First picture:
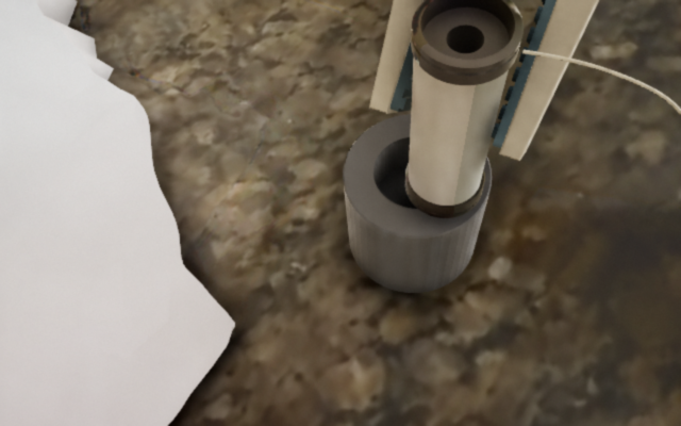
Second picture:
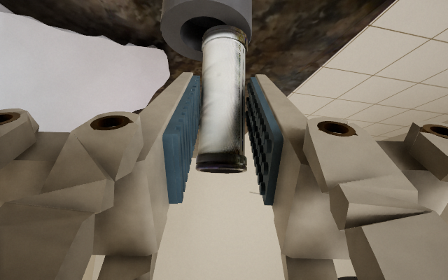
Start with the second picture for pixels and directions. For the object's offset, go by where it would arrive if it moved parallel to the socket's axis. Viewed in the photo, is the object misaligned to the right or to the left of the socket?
Right
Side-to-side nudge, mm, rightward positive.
-8.3 mm
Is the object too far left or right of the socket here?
right
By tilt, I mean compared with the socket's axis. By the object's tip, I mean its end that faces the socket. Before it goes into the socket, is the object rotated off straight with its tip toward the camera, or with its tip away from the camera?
It's rotated with its tip toward the camera.
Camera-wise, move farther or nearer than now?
Nearer
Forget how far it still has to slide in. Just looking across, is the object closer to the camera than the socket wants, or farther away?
farther away
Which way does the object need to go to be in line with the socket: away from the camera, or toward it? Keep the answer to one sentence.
It needs to go toward the camera.
